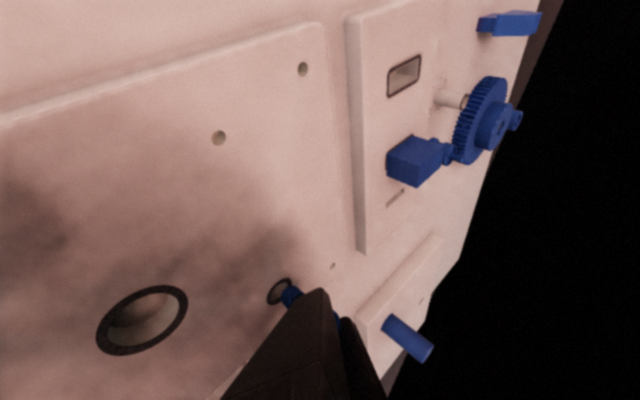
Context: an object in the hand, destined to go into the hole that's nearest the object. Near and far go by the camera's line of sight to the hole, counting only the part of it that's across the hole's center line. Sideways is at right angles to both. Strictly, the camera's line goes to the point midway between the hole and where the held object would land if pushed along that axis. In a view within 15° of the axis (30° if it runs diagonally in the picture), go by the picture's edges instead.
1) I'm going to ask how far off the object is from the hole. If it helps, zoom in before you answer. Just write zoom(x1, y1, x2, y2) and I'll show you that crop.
zoom(220, 230, 320, 330)
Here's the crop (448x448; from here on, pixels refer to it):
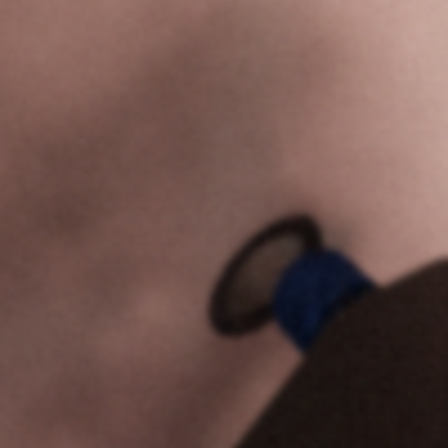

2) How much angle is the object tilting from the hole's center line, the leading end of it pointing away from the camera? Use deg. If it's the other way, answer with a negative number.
27.4

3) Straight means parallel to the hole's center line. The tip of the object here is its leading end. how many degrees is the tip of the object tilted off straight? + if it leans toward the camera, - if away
-27.4°

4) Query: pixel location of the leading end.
[314, 292]

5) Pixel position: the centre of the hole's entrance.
[267, 277]

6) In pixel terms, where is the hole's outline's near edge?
[247, 258]

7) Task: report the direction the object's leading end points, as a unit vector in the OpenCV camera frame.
[-0.46, -0.10, 0.88]

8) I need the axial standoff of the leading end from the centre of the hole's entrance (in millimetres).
4.6 mm

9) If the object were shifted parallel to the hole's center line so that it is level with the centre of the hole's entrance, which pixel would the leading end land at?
[282, 261]

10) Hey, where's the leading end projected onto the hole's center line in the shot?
[299, 308]
